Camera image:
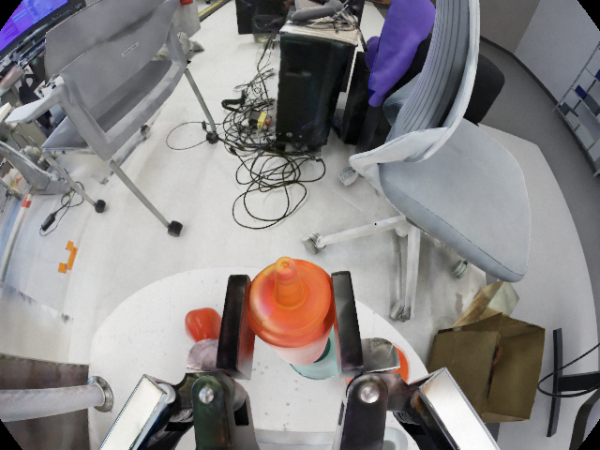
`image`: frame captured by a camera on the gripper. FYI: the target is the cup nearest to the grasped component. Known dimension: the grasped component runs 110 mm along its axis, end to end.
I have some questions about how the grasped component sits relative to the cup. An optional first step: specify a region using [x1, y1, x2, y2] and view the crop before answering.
[190, 230, 380, 420]
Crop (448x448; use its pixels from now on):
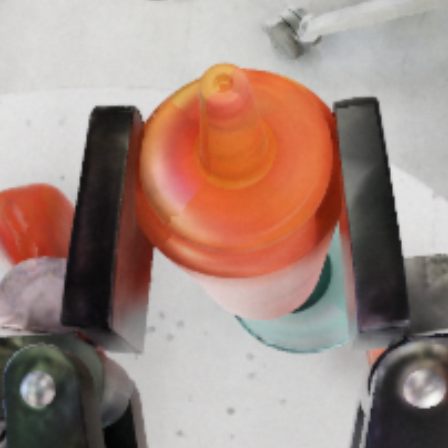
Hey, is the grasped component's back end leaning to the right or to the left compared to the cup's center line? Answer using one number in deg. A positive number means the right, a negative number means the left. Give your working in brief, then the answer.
Leading end at (261, 263)
50 mm back along its center line: (256, 238)
If it were straight, that would be at (273, 265)
The difference has a component of 17.1 px to the left
At about 4.9 px/mm, that's 17.1 / 4.9 = 3.5 mm
Its back end leans asin(3.5 / 50) = 4° that way, so its leading end points to the right
=> -4
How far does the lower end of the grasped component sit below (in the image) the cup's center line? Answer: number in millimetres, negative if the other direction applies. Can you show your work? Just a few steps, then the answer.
Leading end at (261, 263), cup at (307, 278)
Gap along the axis ≈ 5.6 mm
Pushed straight in, it lands at (260, 262)
Its miss has a component of 16.2 px toward the top of the picture
Scale that way ≈ 3.24 px/mm
Offset = 16.2 / 3.24 = 5.0 mm
=> -5.0
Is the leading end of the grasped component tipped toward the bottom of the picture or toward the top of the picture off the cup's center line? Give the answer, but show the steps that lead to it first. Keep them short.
Leading end at (261, 263)
50 mm back along its center line: (256, 238)
If it were straight, that would be at (273, 265)
The difference has a component of 27.4 px toward the top of the picture
At about 4.72 px/mm, that's 27.4 / 4.72 = 5.8 mm
Its back end leans asin(5.8 / 50) = 7° that way, so its leading end points toward the bottom of the picture
=> down
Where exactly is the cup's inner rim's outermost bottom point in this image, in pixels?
(308, 352)
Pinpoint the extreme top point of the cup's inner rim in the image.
(306, 203)
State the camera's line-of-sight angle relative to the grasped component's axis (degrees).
6
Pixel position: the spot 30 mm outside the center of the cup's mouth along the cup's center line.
(323, 282)
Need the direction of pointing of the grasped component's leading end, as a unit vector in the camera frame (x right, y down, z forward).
[0.02, 0.55, 0.84]
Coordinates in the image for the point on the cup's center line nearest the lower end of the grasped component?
(310, 279)
